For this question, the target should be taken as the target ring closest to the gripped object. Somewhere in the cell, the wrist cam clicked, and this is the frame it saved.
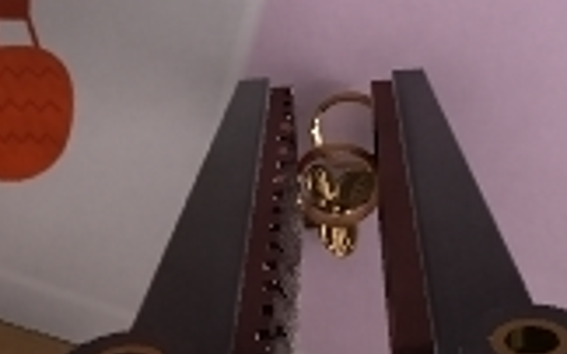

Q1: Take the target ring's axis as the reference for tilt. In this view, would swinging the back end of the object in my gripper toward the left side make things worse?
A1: No
